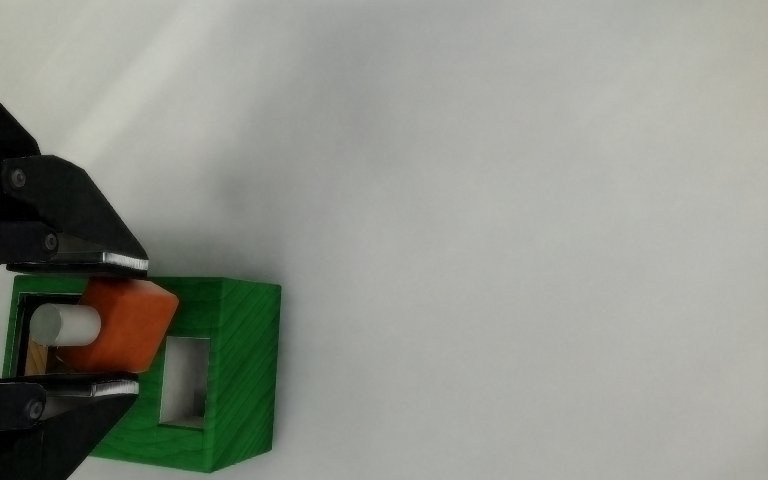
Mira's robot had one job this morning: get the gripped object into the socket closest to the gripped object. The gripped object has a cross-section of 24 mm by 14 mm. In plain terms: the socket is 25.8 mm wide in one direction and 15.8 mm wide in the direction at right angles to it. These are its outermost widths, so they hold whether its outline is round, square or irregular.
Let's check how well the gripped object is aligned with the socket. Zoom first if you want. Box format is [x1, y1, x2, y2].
[0, 130, 350, 480]
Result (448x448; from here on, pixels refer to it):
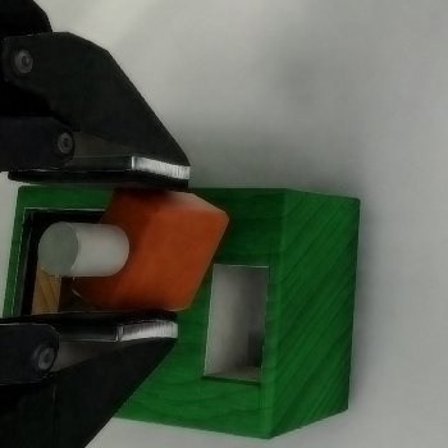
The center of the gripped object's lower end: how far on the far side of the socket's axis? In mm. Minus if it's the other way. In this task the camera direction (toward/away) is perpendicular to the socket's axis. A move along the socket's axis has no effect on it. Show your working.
Leading end at (192, 251), socket at (234, 321)
Gap along the axis ≈ 9.5 mm
Pushed straight in, it lands at (220, 251)
Its miss has a component of 14.2 px further from the camera
Scale that way ≈ 3.49 px/mm
Offset = 14.2 / 3.49 = 4.1 mm
Answer: +4.1
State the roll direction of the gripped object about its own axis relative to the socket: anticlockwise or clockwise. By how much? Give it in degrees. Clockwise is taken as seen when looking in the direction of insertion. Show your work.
Across its leading end, its midline runs from (170, 297) to (213, 205)
Matched to the socket, that would run from (187, 303) to (196, 200)
So it's rolled about 24° clockwise
Answer: 24 degrees clockwise
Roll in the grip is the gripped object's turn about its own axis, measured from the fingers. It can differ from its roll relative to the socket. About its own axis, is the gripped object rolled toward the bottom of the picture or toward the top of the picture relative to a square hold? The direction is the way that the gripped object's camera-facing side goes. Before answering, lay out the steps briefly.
Across its leading end, its midline runs from (170, 297) to (213, 205)
Square in the fingers, that would run from (188, 303) to (195, 200)
So it's rolled about 25° toward the bottom of the picture
Answer: Down
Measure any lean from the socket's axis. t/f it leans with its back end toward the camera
true
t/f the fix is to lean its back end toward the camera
false
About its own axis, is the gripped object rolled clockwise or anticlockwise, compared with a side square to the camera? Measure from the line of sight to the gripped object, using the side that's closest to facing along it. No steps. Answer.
Clockwise
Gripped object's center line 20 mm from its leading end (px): (125, 250)
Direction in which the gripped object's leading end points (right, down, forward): [0.30, 0.15, 0.94]
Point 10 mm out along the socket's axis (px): (204, 325)
